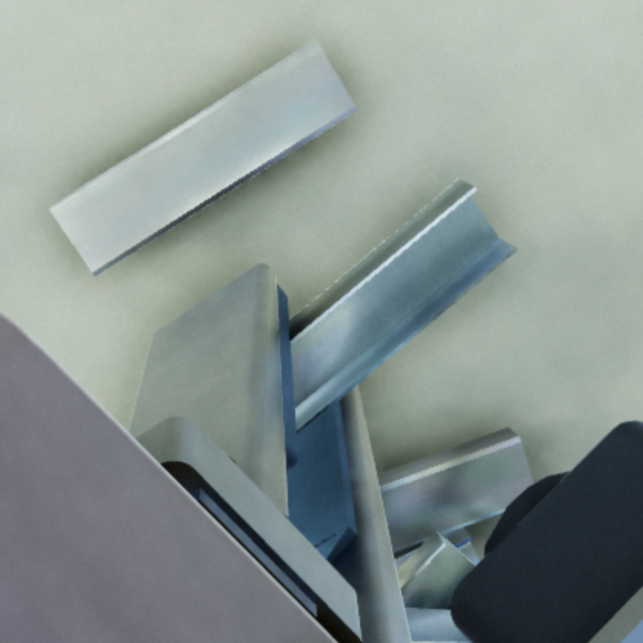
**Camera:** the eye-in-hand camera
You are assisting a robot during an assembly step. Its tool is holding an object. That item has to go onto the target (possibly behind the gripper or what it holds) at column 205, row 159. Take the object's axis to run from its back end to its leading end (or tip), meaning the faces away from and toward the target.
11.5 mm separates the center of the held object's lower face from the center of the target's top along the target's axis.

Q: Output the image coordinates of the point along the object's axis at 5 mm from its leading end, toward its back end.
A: (361, 327)

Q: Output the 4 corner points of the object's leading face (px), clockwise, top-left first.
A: (196, 396), (456, 177), (499, 239), (246, 450)

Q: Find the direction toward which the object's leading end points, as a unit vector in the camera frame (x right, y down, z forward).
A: [-0.28, -0.31, 0.91]

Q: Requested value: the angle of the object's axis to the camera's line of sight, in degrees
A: 27

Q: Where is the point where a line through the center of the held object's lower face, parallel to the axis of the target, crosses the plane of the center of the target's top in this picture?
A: (337, 302)

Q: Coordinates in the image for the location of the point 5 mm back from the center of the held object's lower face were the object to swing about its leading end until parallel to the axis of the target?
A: (356, 322)

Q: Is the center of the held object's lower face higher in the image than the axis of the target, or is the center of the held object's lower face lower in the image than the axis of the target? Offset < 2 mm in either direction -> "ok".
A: lower

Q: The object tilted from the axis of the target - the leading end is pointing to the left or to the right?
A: left

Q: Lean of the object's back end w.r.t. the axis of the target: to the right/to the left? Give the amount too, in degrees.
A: 9° right

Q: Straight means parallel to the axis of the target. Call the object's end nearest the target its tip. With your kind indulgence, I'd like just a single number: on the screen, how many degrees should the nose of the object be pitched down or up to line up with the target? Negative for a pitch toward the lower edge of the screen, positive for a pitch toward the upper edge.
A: -8°

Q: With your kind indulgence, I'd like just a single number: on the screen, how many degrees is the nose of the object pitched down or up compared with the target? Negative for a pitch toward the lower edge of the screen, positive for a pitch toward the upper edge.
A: +8°

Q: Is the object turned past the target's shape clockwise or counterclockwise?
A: counterclockwise

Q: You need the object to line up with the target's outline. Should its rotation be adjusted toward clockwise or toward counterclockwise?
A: It should be adjusted toward clockwise.
